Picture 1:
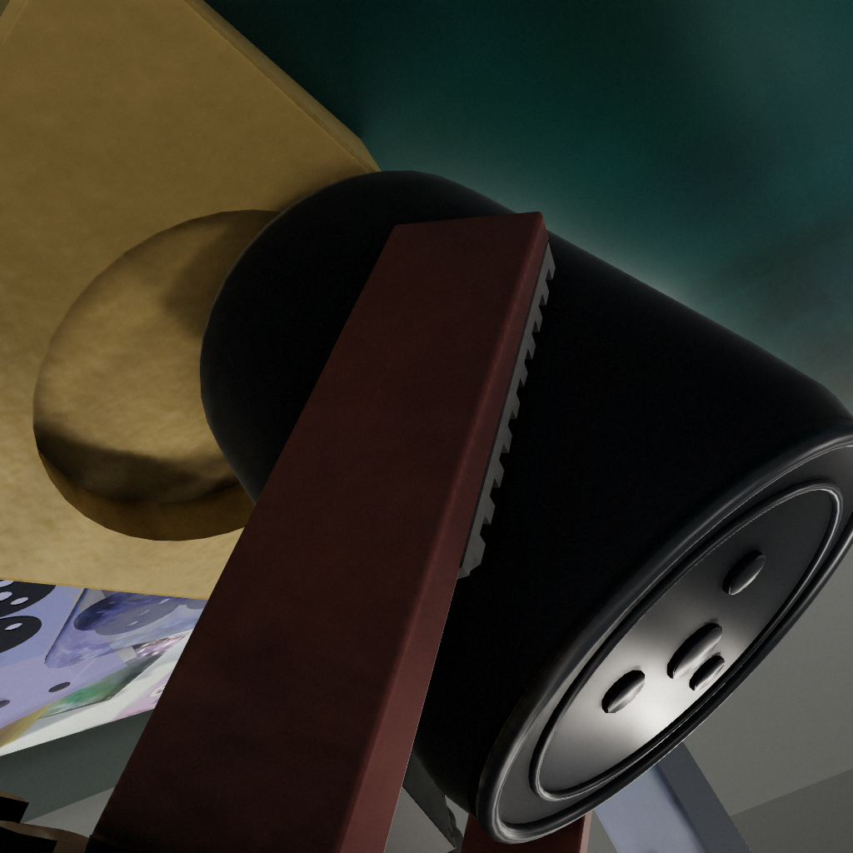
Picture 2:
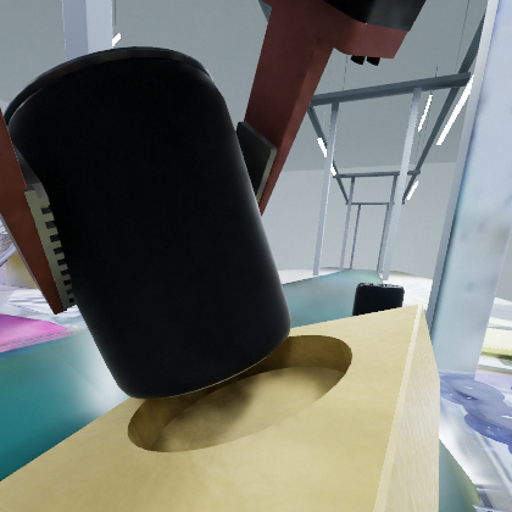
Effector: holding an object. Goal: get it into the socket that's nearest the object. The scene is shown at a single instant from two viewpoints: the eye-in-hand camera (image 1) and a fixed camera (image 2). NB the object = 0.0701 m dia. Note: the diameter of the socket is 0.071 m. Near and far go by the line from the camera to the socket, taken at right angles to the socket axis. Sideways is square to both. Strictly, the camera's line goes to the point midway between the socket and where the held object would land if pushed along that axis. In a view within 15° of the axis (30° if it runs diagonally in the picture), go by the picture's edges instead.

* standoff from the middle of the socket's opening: 4.7 mm
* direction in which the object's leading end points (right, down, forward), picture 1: [-0.55, -0.54, 0.64]
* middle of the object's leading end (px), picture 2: (208, 354)
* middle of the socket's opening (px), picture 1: (239, 393)
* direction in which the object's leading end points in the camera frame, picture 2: [0.33, 0.91, 0.26]

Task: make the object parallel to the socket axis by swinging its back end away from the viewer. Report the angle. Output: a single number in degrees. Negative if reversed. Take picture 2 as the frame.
3.8
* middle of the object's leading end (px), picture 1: (363, 339)
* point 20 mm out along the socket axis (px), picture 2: (214, 320)
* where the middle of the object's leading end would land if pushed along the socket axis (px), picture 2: (212, 365)
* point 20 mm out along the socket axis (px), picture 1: (289, 449)
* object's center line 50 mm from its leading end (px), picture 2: (159, 228)

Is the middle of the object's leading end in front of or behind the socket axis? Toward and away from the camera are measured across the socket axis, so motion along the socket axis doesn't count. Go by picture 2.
behind

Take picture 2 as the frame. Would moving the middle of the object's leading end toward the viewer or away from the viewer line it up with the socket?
toward
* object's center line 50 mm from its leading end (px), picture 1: (522, 488)
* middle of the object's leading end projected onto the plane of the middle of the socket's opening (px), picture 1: (351, 329)
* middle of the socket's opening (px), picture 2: (236, 378)
